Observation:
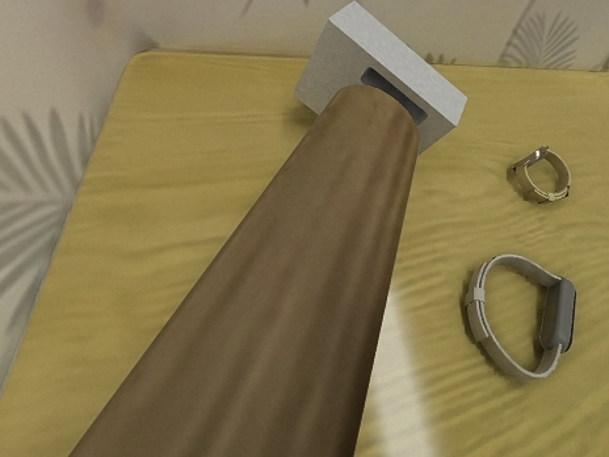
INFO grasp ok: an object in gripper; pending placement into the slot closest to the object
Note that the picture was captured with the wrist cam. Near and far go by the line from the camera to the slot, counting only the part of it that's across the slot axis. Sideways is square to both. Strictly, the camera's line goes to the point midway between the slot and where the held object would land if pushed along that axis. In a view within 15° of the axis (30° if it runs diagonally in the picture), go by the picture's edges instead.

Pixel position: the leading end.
(384, 103)
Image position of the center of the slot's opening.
(393, 97)
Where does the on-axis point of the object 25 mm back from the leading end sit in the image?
(374, 127)
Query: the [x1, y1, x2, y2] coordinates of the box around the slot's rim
[358, 65, 429, 127]
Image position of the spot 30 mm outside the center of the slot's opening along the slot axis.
(375, 124)
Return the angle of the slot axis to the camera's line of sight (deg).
40
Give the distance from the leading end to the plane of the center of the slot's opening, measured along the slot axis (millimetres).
26
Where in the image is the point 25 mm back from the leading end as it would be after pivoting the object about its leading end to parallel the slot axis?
(366, 129)
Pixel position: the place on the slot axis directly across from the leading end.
(378, 120)
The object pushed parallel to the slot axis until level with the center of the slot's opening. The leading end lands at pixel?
(401, 80)
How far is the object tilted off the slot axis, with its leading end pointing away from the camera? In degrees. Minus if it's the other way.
10
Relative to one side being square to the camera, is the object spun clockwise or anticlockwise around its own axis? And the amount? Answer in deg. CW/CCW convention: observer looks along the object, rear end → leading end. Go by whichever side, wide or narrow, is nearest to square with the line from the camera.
12° clockwise
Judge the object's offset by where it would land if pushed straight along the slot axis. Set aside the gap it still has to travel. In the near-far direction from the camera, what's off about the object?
It's too near the camera.
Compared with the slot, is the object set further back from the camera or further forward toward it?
Further forward
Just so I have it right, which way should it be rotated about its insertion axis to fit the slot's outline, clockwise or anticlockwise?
Clockwise
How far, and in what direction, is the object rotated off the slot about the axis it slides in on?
2 degrees counterclockwise
